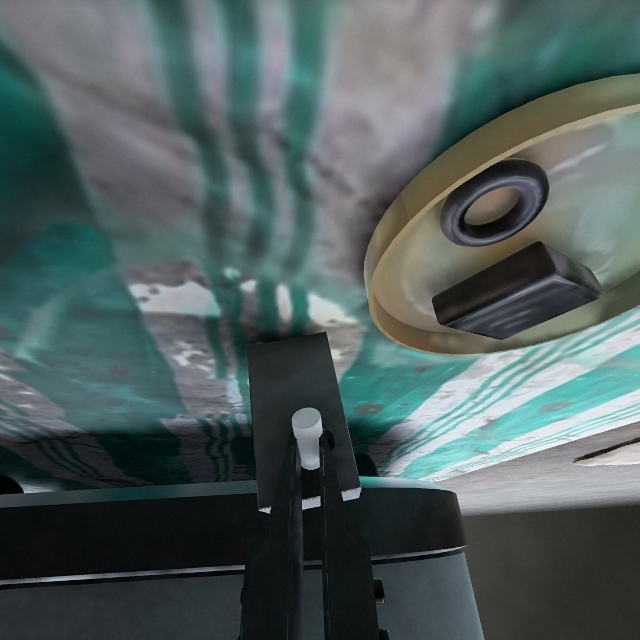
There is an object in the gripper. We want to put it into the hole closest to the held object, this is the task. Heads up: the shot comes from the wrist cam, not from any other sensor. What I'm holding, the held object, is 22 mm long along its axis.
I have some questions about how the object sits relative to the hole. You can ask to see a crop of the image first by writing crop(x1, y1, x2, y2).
crop(250, 400, 390, 540)
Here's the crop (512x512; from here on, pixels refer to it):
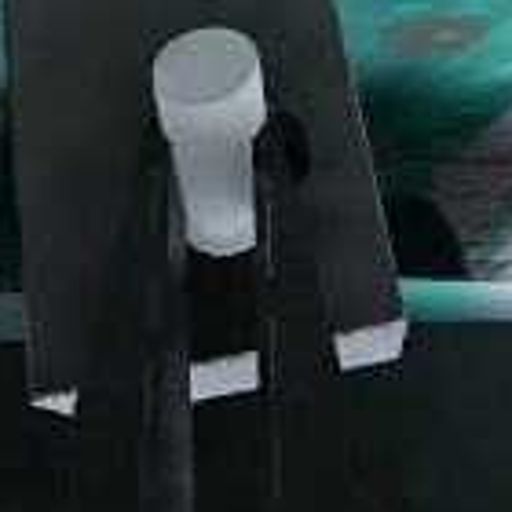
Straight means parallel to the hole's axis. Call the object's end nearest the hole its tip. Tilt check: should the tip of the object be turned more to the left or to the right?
left
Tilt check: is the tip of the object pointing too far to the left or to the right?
right
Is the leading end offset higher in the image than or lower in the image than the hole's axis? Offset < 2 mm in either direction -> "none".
Lower
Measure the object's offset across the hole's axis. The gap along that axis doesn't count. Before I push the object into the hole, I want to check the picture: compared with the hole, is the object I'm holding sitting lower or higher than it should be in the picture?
lower
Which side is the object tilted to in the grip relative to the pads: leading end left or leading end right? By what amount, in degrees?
Right, 3°
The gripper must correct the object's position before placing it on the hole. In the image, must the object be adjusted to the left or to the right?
To the right
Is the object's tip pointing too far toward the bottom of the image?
Yes
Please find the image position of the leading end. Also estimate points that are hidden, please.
(229, 216)
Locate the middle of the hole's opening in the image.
(256, 152)
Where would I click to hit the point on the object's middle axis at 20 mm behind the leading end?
(195, 79)
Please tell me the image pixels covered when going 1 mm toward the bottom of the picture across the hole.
9.6
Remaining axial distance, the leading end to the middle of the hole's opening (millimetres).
Unclear from nearly end-on: roughly 7 to 22 mm. A look from the side would settle it.
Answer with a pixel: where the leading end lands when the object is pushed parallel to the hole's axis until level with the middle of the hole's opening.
(238, 235)
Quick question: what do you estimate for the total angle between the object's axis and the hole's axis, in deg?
25°
